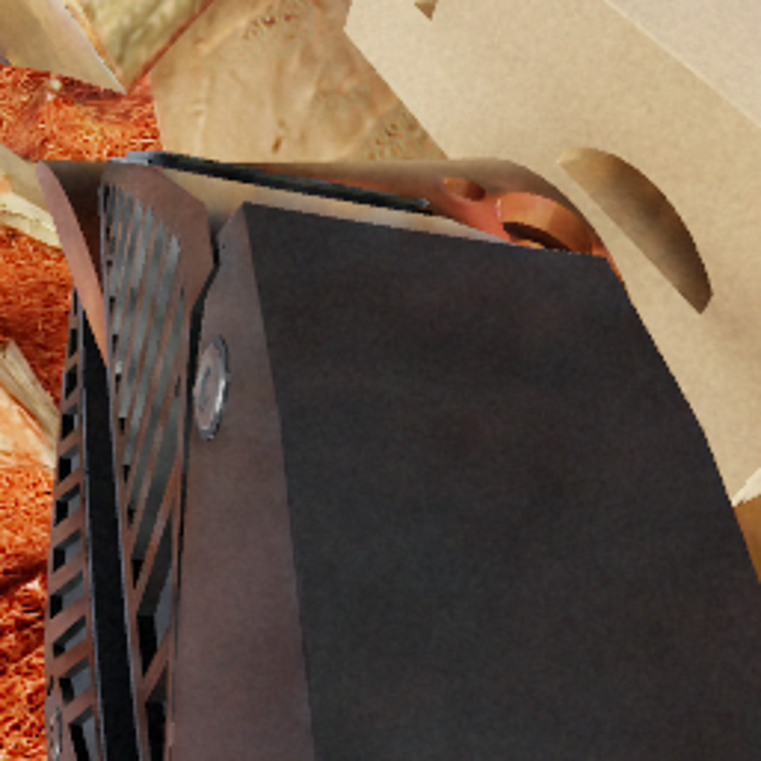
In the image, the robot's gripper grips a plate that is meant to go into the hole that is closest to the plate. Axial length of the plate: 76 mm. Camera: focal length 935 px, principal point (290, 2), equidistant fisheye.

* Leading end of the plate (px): (563, 217)
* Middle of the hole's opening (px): (637, 208)
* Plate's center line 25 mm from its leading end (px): (440, 229)
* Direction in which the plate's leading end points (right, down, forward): [0.84, 0.09, 0.54]
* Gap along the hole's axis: 10.8 mm
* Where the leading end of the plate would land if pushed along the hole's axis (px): (614, 208)
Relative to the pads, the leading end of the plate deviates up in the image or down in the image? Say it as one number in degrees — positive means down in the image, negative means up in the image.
-0.3
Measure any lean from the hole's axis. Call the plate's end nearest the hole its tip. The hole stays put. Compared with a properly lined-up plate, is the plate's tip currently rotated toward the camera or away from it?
The tip is rotated 8.6° away from the camera.
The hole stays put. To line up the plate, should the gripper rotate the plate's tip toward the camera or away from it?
Rotate the tip 8.6° toward the camera.
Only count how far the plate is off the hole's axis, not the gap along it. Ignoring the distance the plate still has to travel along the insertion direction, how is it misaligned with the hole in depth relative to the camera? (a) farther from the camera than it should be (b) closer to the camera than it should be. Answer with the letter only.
a
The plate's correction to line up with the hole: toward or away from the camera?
Toward
